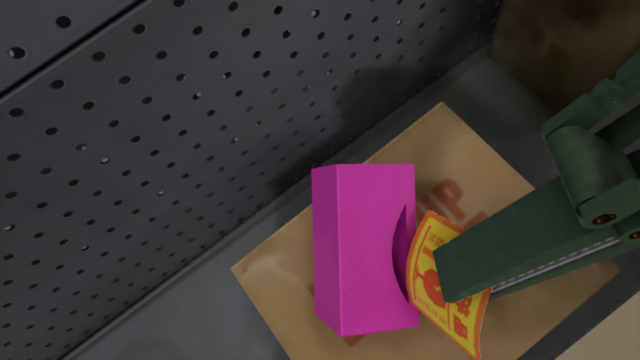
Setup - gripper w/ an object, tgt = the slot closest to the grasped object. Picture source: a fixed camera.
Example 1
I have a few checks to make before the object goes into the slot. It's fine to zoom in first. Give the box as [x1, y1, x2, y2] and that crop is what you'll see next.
[310, 150, 510, 350]
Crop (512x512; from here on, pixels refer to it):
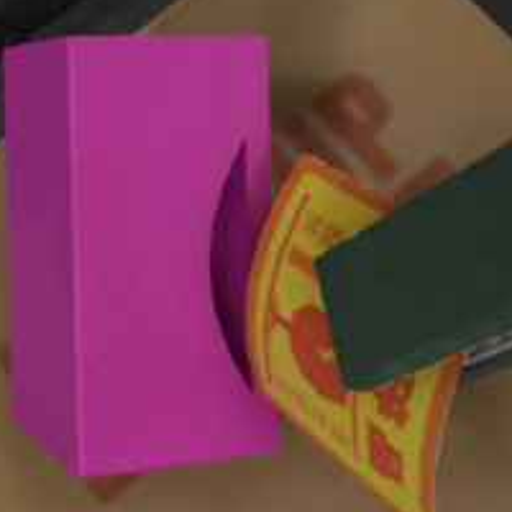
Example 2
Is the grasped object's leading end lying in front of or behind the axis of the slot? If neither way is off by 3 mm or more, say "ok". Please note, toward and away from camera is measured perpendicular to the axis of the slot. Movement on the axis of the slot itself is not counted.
ok
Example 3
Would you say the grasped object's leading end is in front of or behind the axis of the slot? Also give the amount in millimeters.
0 mm
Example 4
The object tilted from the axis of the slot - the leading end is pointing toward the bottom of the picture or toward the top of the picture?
Up
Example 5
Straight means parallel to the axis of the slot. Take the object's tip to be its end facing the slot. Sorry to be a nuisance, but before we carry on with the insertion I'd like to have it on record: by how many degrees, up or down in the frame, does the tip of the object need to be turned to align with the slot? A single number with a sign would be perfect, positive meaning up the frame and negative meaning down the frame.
-16°
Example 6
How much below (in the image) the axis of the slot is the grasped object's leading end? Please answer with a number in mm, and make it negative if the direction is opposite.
0
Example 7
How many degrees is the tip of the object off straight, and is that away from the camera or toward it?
13°, toward the camera
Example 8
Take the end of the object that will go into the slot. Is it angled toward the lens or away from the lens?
Toward the lens
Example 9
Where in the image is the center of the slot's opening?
[229, 266]
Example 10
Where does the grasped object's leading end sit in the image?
[264, 275]
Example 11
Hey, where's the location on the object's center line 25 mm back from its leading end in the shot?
[347, 337]
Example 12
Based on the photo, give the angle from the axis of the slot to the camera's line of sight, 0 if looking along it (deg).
29°
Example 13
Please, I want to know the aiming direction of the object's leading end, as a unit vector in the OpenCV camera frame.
[-0.41, -0.29, 0.87]
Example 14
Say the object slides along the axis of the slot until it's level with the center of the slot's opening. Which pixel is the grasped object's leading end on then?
[227, 265]
